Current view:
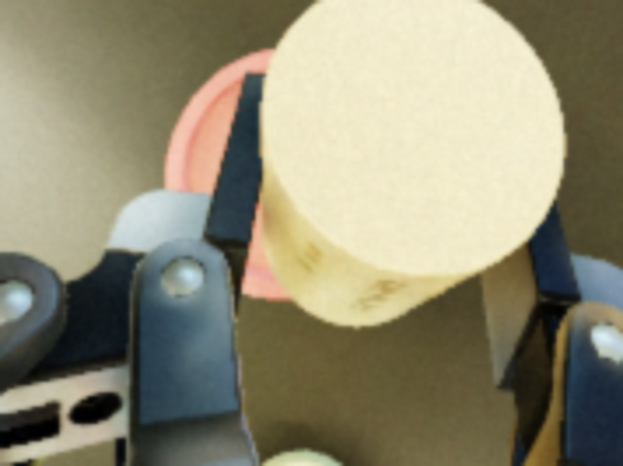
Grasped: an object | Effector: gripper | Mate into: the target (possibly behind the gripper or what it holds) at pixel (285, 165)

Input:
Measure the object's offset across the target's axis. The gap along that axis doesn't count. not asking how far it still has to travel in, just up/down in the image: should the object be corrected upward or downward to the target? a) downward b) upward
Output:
b

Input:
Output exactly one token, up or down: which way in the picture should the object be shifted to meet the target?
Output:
up

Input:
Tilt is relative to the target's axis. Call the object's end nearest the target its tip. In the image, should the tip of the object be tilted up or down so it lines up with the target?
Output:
up

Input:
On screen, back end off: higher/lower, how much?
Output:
Higher, 18°

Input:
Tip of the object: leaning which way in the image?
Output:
Left

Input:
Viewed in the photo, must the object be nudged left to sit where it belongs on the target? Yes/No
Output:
Yes

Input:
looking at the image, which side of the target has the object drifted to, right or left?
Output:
right
